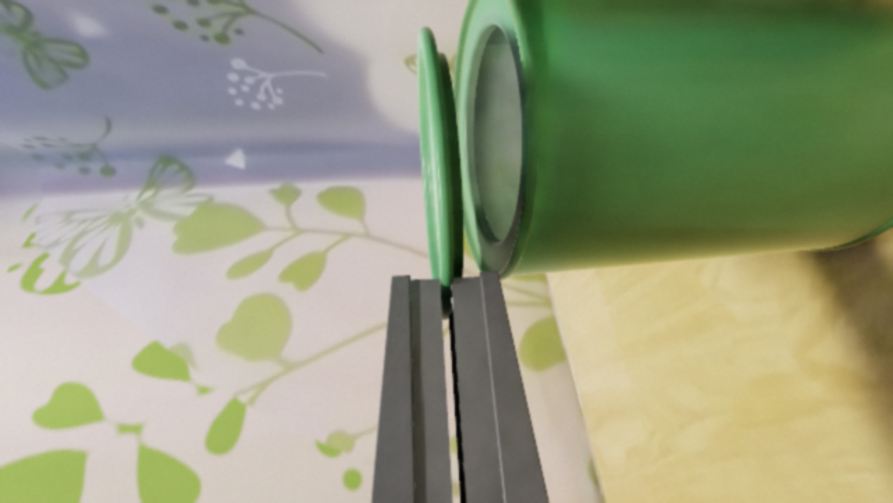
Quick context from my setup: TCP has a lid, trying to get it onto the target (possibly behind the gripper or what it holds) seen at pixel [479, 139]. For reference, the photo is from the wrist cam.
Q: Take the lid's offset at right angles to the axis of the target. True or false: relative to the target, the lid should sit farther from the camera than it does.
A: True

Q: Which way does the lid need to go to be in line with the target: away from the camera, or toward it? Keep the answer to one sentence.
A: It needs to go away from the camera.

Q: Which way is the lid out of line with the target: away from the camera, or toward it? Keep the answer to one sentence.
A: It is out of line toward the camera.

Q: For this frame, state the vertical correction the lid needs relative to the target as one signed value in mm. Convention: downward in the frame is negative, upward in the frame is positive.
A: +12.7 mm

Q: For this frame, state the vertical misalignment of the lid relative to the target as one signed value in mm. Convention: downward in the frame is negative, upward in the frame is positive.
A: -12.7 mm

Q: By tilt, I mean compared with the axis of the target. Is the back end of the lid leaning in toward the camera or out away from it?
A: away

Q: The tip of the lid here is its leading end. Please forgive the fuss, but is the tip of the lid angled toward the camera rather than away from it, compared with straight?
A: Yes

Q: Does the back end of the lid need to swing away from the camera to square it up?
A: No
